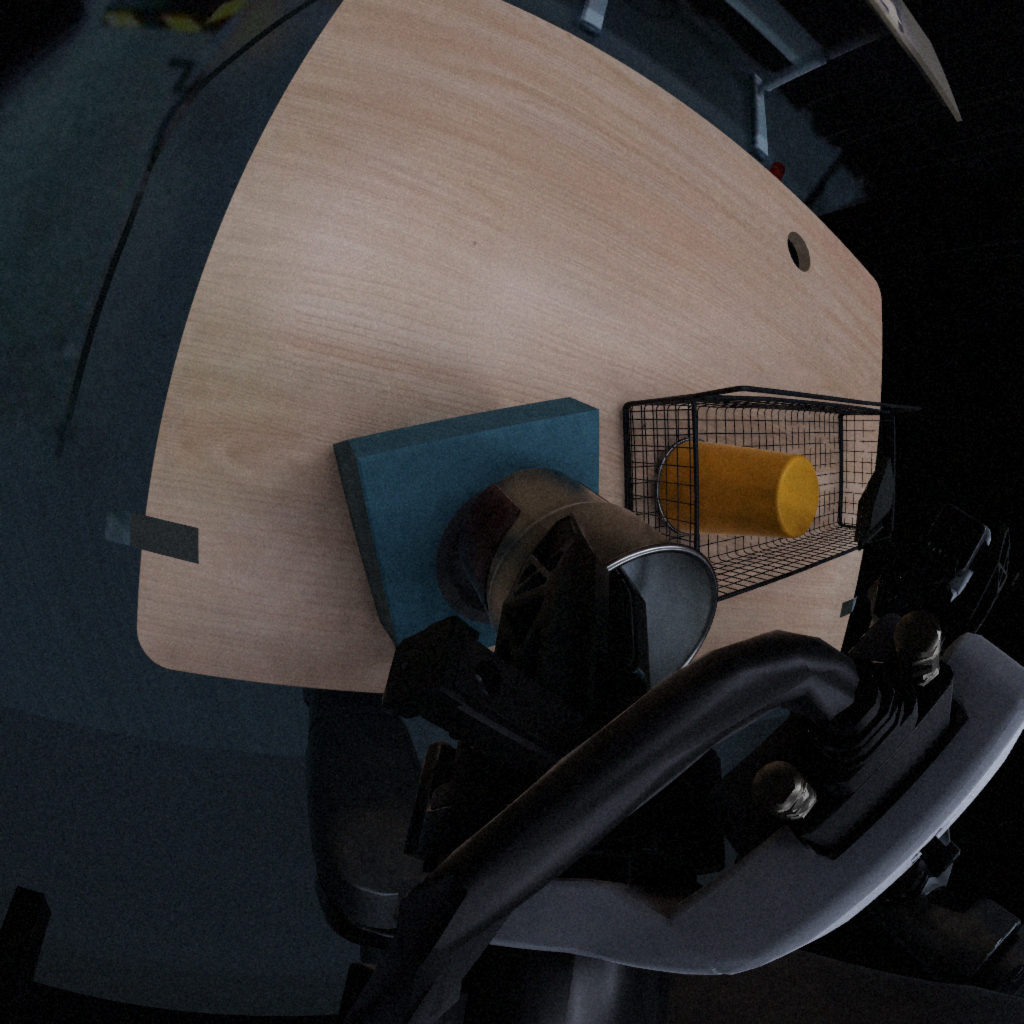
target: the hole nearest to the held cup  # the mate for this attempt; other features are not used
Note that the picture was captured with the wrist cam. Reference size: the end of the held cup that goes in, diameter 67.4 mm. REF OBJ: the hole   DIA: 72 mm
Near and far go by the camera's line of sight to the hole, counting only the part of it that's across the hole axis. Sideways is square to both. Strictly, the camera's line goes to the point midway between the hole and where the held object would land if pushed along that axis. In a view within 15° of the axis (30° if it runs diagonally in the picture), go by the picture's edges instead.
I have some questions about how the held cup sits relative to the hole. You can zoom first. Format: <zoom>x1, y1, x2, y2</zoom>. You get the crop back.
<zoom>190, 310, 590, 710</zoom>
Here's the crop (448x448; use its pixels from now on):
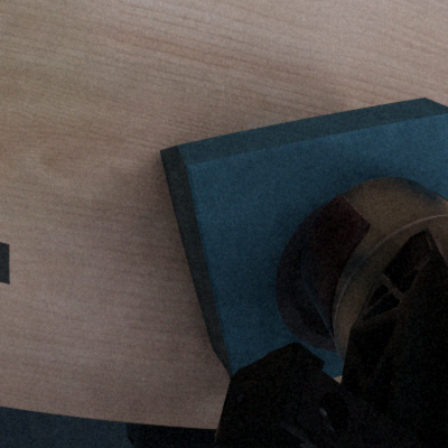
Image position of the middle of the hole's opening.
(365, 273)
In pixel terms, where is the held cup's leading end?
(376, 249)
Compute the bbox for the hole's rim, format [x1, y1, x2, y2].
[290, 201, 434, 339]
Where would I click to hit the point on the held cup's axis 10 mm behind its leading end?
(387, 260)
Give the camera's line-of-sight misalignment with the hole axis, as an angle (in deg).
39
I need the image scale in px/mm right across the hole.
2.2
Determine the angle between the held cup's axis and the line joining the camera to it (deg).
38
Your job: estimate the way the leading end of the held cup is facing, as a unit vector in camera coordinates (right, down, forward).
[-0.39, -0.43, 0.82]
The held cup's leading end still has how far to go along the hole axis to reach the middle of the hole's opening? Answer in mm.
18.9 mm
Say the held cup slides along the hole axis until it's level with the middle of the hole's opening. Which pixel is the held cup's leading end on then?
(357, 230)
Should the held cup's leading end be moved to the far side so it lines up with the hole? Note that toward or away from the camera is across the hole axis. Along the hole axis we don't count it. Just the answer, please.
Yes
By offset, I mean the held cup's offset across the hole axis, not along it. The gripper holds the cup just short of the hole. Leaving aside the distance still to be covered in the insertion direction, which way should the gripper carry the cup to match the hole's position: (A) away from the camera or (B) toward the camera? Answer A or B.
A
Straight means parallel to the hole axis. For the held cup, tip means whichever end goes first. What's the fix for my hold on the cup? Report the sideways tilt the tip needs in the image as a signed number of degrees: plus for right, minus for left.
-2°
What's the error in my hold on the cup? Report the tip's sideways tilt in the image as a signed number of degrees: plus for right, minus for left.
2°
